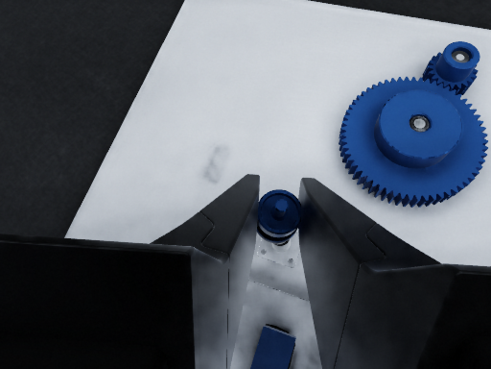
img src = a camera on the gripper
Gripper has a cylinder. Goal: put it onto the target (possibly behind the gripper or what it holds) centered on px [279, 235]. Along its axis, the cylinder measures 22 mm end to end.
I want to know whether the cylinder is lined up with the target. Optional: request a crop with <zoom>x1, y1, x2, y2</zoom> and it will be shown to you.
<zoom>200, 160, 310, 270</zoom>
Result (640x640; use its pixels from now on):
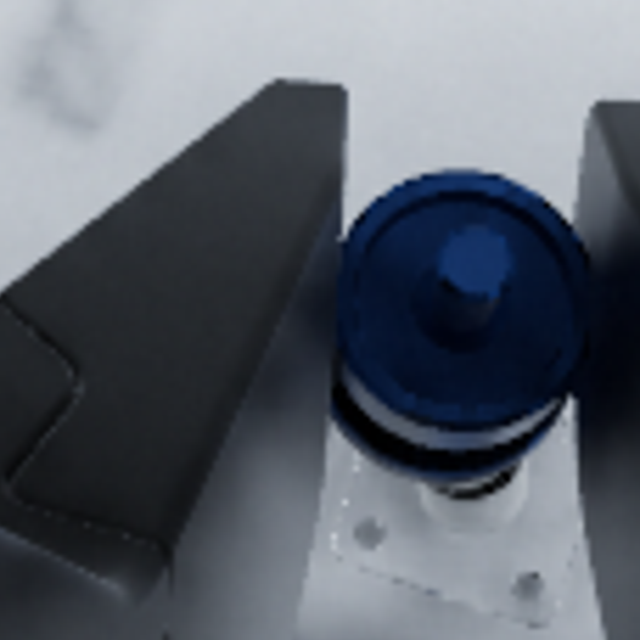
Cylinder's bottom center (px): x=442, y=356
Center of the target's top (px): x=465, y=437
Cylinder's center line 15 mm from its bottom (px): x=463, y=296
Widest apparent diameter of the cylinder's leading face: 260 px
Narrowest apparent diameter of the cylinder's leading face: 252 px
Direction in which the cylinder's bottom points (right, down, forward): [0.01, 0.29, 0.96]
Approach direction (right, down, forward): [0.12, 0.35, 0.93]
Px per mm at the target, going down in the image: 14.2
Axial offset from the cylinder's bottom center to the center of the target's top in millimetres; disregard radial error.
Unclear when looking along the axis: roughly 18 to 34 mm. A look from the side would settle it.
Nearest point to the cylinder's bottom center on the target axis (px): x=447, y=323
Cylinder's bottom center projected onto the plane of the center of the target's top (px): x=461, y=464
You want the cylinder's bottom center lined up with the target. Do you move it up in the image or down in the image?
Up
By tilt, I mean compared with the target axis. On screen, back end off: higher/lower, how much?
Lower, 3°
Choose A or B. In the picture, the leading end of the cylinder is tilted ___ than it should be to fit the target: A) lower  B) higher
B
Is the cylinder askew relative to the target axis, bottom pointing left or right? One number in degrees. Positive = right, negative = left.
-6
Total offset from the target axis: 1.9 mm
